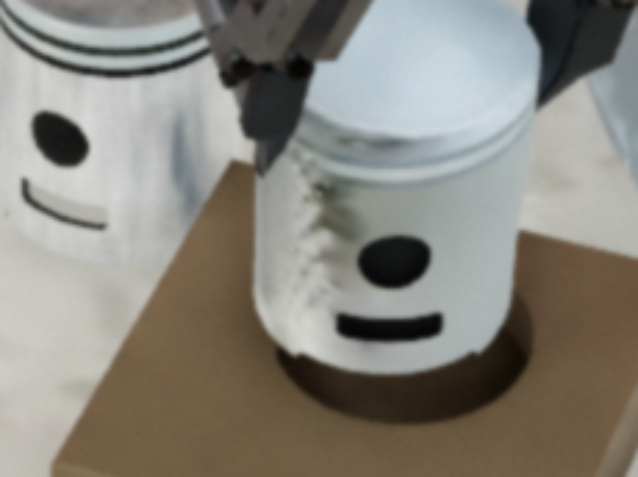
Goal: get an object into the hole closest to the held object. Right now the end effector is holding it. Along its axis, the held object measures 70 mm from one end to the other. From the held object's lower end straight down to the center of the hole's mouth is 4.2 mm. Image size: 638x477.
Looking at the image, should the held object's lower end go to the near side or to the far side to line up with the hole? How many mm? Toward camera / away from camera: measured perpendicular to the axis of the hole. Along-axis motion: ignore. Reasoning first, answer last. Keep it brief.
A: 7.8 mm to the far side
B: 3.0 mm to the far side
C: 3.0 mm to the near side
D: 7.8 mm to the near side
Bottom at [381, 293], hole at [402, 332]
Gap along the axis ≈ 4.2 mm
Pushed straight in, it lands at [380, 307]
Its miss has a component of 23.9 px to the far side
Scale that way ≈ 3.06 px/mm
Offset = 23.9 / 3.06 = 7.8 mm
Answer: D
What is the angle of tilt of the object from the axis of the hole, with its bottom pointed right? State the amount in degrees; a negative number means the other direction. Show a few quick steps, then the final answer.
Bottom at [381, 293]
50 mm back along its center line: [394, 115]
If it were straight, that would be at [389, 113]
The difference has a component of 5.7 px right
At about 4.79 px/mm, that's 5.7 / 4.79 = 1.2 mm
Its top leans asin(1.2 / 50) = 1° that way, so its bottom points left
Answer: -1
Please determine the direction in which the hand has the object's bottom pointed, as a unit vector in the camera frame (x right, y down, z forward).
[-0.01, 0.73, 0.69]
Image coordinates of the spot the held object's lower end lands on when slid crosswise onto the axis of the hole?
[402, 318]
